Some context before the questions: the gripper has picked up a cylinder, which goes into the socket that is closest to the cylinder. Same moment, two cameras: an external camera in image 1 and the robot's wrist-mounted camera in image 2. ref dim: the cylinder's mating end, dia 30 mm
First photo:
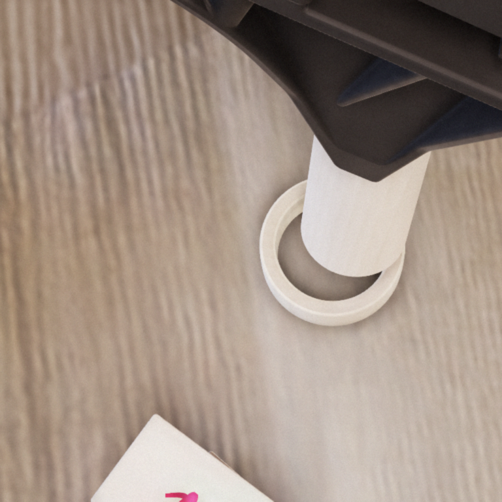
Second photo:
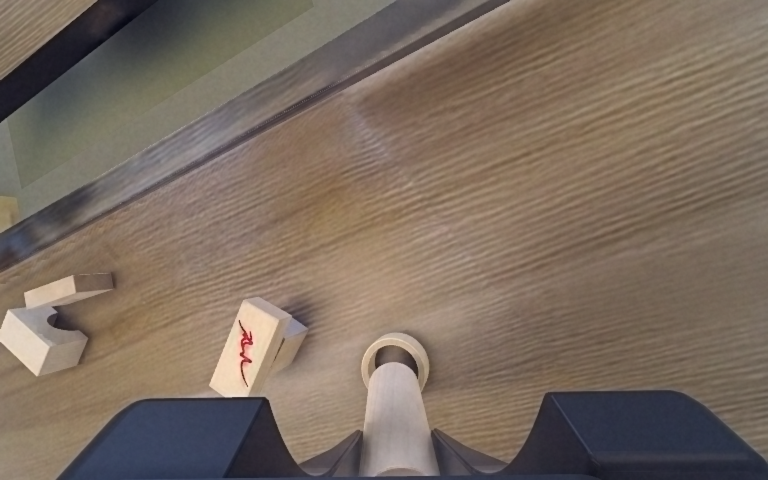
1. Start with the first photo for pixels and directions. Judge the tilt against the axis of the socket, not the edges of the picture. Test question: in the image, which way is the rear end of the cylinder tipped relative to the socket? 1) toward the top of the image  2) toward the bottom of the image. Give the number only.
1

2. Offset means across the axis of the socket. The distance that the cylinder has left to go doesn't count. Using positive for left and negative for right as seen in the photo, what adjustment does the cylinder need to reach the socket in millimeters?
+6.1 mm

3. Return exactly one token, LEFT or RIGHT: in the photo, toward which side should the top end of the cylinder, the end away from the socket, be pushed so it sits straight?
LEFT

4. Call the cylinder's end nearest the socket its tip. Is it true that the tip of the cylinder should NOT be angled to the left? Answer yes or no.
yes

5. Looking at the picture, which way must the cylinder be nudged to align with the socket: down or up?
Down

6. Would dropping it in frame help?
Yes
